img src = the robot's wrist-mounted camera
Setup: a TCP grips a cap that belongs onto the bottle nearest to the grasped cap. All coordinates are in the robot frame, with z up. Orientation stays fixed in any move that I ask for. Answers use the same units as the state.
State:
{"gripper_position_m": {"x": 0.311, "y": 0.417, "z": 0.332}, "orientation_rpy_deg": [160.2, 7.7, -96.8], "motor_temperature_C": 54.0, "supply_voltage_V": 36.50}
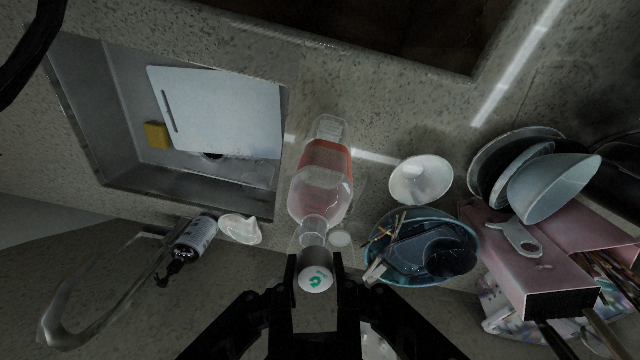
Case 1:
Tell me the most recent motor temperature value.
54.0 C
